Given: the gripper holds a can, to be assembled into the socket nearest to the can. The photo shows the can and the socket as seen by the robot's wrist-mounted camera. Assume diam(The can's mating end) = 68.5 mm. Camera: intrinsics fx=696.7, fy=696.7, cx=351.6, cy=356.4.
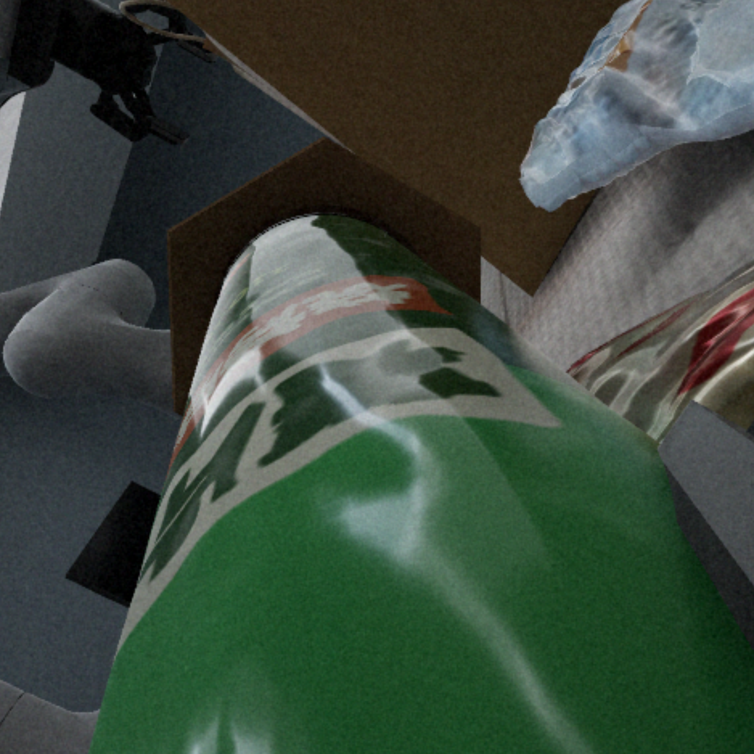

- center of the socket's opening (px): (326, 319)
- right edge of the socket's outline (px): (438, 319)
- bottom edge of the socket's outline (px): (327, 431)
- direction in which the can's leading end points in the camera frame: [-0.11, -0.30, 0.95]
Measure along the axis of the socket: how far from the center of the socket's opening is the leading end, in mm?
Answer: Can't tell exactly when looking along the axis: probably 0 to 12 mm. A look from the side would help.
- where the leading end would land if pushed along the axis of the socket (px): (325, 320)
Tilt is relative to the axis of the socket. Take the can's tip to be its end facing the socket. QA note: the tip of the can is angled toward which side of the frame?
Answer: Left
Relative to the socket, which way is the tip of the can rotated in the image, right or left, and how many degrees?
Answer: Left, 4 degrees
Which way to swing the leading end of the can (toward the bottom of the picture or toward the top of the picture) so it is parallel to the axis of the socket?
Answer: down
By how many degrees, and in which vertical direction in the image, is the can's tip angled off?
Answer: 12° up
